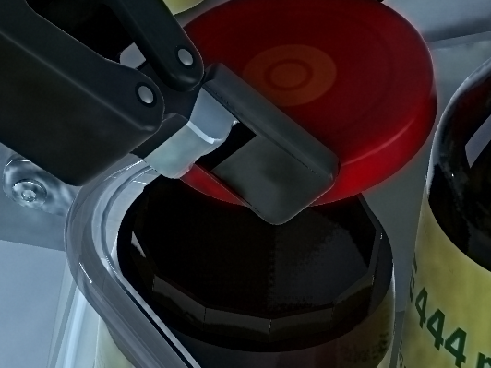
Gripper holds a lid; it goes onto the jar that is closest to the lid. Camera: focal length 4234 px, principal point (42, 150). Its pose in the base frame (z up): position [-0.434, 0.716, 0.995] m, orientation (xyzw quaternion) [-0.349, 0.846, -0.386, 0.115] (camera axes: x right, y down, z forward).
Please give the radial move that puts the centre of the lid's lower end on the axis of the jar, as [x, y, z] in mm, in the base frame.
[4.7, 0.1, 0.0]

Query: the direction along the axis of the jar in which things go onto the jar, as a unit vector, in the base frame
[0.00, 0.00, -1.00]

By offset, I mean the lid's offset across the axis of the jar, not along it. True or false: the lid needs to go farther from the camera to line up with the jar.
True

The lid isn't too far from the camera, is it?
No, it isn't.

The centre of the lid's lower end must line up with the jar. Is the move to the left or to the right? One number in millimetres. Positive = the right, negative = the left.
-3.9

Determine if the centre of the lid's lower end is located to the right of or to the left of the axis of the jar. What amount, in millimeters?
3.9 mm right

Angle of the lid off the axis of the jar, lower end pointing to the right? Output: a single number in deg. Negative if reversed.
12.0

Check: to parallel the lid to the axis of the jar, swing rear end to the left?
no
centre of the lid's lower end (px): (293, 112)
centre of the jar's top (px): (257, 229)
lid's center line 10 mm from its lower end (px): (289, 78)
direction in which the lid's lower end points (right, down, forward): [0.13, 0.74, 0.66]
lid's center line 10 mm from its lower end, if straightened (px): (298, 78)
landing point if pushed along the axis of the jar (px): (273, 239)
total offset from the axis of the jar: 4.7 mm
